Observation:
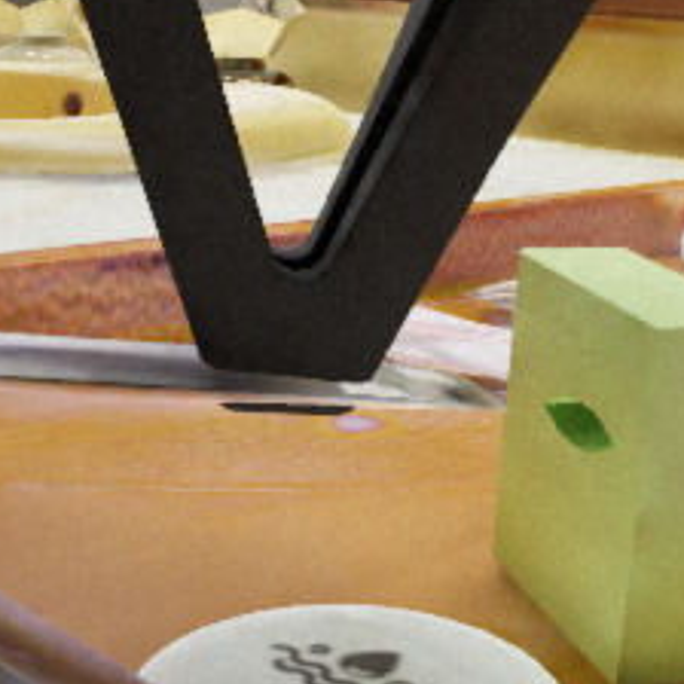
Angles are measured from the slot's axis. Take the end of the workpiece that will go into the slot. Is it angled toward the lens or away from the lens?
Toward the lens
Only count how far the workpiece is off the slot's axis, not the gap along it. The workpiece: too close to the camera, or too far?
Too close
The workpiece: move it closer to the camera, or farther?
Farther
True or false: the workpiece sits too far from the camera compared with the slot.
False
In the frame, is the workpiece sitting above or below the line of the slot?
Above
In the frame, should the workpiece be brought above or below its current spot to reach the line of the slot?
Below
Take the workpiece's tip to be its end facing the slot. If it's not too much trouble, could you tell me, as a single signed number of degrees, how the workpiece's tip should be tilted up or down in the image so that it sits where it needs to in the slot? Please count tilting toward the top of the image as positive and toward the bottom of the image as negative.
+6°
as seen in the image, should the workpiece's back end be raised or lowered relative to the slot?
it should be lowered.
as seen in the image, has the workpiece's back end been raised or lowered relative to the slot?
it's been raised.
